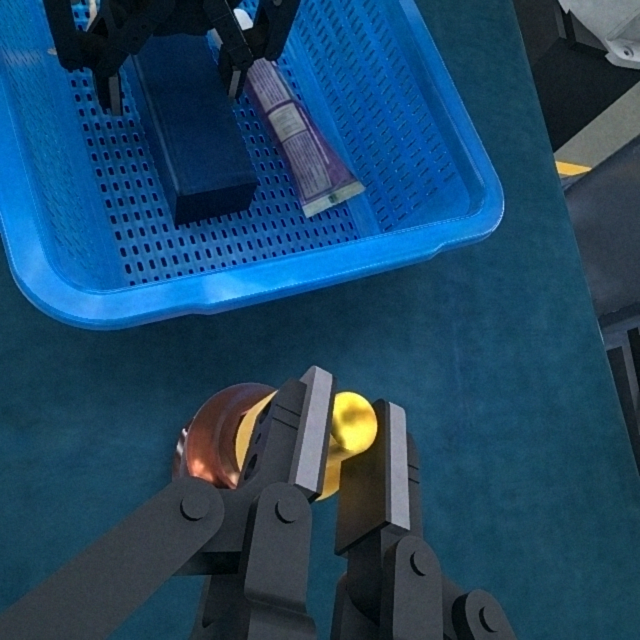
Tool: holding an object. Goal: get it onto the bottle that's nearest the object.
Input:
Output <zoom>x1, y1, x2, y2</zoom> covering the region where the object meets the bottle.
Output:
<zoom>220, 320, 420, 520</zoom>
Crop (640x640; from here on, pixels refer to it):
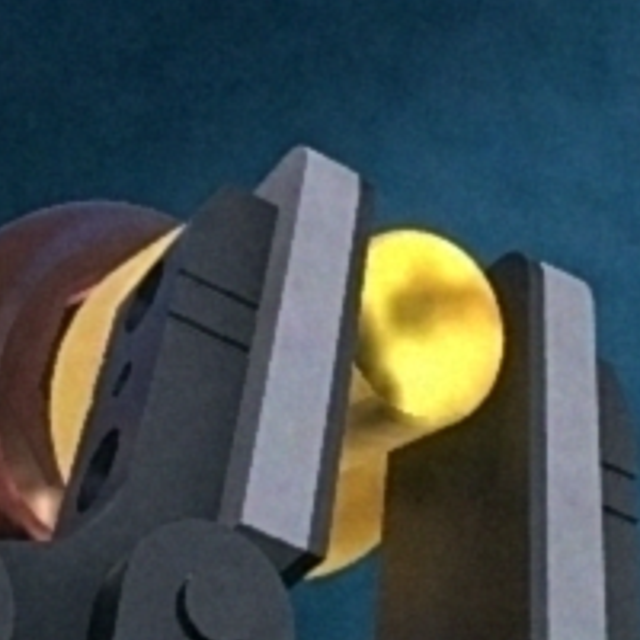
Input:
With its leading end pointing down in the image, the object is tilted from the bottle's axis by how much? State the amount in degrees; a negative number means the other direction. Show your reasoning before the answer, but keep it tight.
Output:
Leading end at (208, 412)
30 mm back along its center line: (340, 358)
If it were straight, that would be at (294, 382)
The difference has a component of 26.5 px up in the image
At about 11.54 px/mm, that's 26.5 / 11.54 = 2.3 mm
Its back end leans asin(2.3 / 30) = 4° that way, so its leading end points down in the image
=> 4
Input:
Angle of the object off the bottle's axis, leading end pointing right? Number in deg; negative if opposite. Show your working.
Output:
Leading end at (208, 412)
30 mm back along its center line: (340, 358)
If it were straight, that would be at (294, 382)
The difference has a component of 48.0 px right
At about 10.77 px/mm, that's 48.0 / 10.77 = 4.5 mm
Its back end leans asin(4.5 / 30) = 9° that way, so its leading end points left
=> -9
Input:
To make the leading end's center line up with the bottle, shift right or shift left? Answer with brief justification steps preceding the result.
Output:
Leading end at (208, 412), bottle at (153, 378)
Gap along the axis ≈ 19.4 mm
Pushed straight on, it lands at (166, 427)
Its miss has a component of 14.4 px right
Scale that way ≈ 8.49 px/mm
Offset = 14.4 / 8.49 = 1.7 mm
=> Left
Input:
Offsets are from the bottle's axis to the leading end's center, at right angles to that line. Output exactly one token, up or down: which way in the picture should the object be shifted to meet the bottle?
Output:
up
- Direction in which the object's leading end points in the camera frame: [-0.45, 0.37, 0.81]
